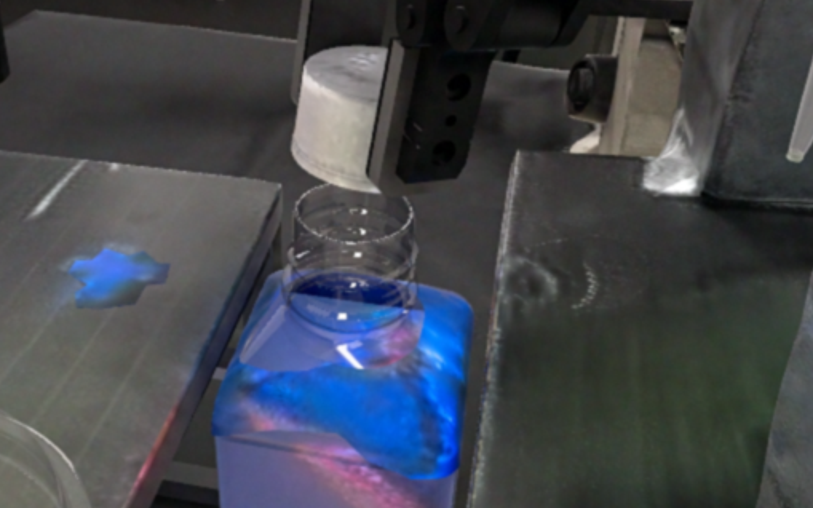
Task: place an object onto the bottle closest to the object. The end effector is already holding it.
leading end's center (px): [368, 155]
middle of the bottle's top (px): [353, 209]
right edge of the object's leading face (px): [445, 164]
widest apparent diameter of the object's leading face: 155 px
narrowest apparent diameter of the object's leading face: 68 px
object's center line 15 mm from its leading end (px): [376, 103]
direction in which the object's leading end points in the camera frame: [-0.10, 0.86, 0.50]
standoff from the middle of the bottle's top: 16 mm
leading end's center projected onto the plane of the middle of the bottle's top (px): [366, 207]
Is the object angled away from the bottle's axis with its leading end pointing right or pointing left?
left
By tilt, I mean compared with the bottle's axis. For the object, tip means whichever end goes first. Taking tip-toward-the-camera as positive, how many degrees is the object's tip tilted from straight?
1.7 degrees
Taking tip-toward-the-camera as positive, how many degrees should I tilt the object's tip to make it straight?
-1.7 degrees
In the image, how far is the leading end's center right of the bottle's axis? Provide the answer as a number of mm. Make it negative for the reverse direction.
4
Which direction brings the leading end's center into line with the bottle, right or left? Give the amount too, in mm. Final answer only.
4 mm left
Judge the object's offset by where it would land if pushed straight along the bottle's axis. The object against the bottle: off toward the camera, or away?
away
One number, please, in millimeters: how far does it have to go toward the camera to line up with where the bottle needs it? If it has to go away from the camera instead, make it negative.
+2 mm
